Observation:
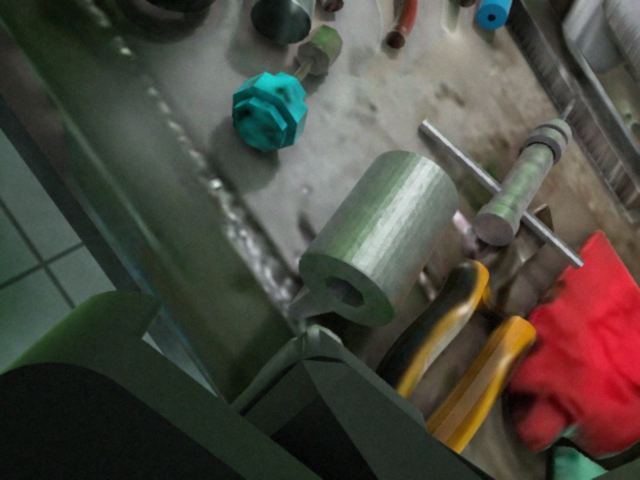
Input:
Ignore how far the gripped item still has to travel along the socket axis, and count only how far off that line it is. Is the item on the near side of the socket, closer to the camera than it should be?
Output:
Yes
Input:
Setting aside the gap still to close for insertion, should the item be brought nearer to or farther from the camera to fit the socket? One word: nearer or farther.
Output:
farther
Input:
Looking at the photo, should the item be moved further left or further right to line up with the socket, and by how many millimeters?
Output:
Further left, 3.1 mm
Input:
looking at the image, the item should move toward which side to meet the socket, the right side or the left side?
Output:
the left side
